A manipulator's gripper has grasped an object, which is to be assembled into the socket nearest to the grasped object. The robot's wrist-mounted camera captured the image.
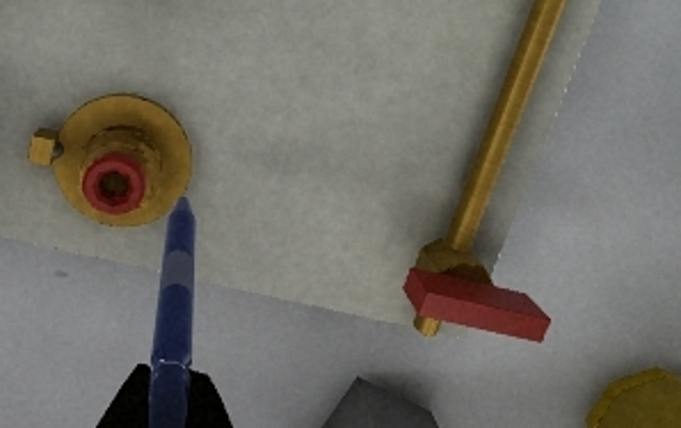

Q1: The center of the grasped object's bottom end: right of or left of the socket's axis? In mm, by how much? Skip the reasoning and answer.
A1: 20.0 mm right

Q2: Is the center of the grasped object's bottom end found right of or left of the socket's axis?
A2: Right

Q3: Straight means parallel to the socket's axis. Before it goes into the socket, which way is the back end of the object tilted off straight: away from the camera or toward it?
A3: The back end is tilted 6° away from the camera.

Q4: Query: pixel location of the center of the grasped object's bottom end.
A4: (182, 201)

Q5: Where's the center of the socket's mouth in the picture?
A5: (113, 187)

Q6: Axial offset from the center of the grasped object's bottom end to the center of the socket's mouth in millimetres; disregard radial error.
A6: 1.7 mm

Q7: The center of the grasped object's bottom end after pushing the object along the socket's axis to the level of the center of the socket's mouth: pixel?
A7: (183, 198)

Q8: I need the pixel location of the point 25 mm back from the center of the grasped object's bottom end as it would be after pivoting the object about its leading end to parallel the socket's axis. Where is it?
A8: (179, 244)
